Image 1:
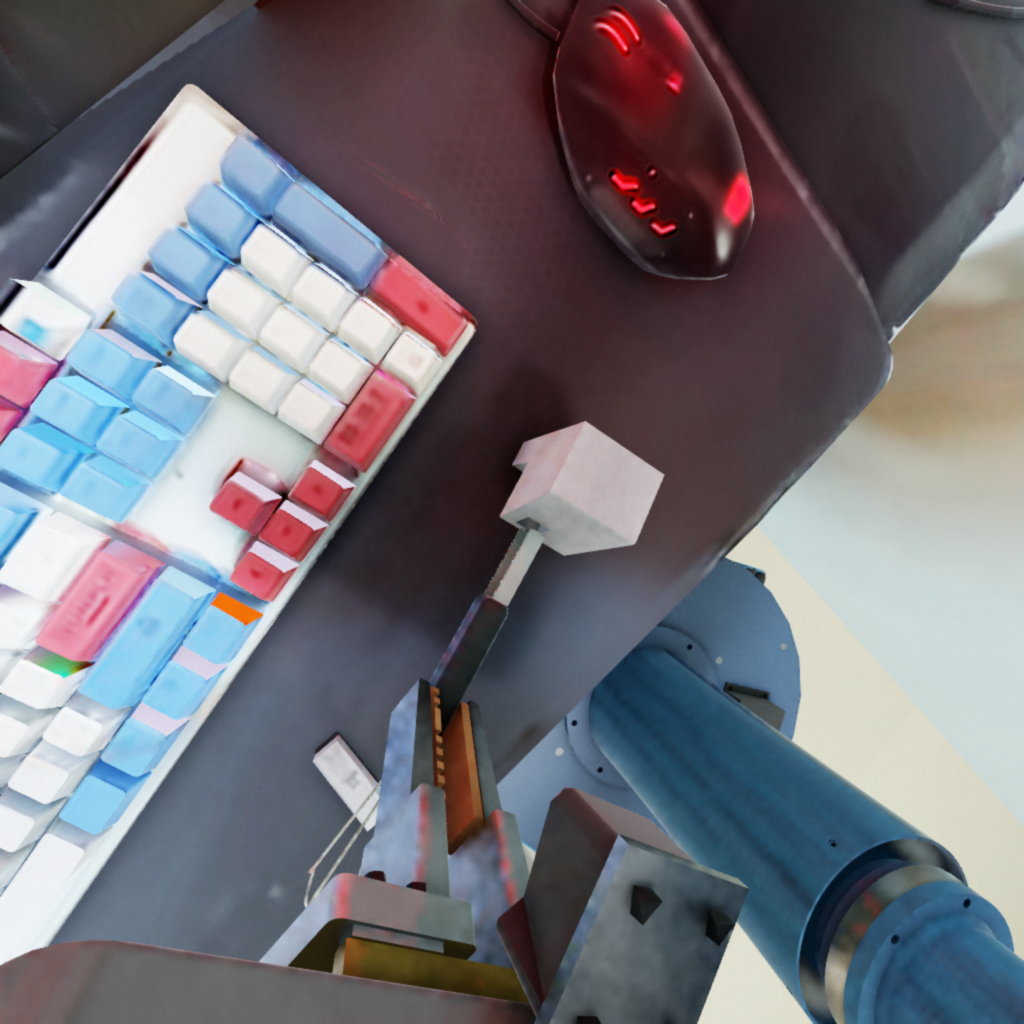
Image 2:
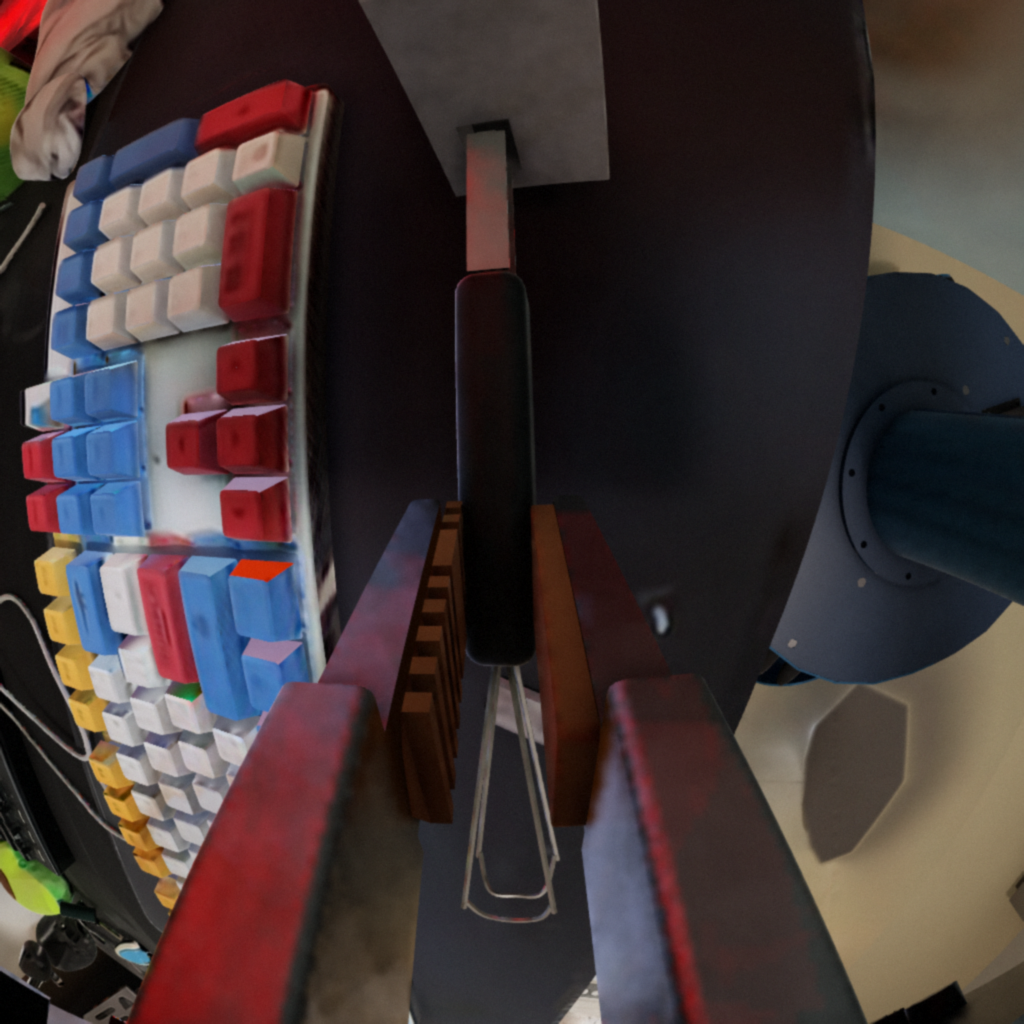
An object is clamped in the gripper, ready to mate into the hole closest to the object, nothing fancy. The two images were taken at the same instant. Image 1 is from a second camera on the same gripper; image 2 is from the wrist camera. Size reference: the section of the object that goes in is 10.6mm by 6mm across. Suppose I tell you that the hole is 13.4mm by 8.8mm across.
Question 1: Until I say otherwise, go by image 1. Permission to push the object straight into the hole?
Not yet. Swing the object's back end 6° towards the camera, pivoting on its leading end. Turn it 4° counterclockwise, as seen from its back end. Move the object 1 mm left and 2 mm away from the camera. Then guide it straight in.
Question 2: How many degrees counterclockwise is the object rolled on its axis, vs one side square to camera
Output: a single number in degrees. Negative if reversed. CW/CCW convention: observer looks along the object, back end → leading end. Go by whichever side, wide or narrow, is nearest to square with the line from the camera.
-19
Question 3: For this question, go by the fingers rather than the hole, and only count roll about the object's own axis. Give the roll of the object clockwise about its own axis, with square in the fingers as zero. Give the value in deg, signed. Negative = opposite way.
-7
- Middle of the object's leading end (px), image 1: [532, 531]
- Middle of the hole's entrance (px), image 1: [532, 525]
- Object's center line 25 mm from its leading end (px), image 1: [497, 595]
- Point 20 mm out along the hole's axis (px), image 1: [506, 576]
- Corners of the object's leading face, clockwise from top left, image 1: [520, 526], [531, 527], [545, 536], [534, 535]
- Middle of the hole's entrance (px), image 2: [490, 148]
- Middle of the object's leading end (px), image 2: [490, 149]
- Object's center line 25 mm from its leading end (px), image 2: [493, 275]
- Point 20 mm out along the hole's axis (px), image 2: [490, 235]
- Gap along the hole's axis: 2 mm
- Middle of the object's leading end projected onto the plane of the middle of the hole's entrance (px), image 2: [490, 140]
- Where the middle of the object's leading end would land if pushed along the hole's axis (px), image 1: [535, 525]
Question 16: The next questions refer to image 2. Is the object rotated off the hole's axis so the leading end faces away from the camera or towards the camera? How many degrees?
6° towards
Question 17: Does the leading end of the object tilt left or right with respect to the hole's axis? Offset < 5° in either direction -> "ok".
ok
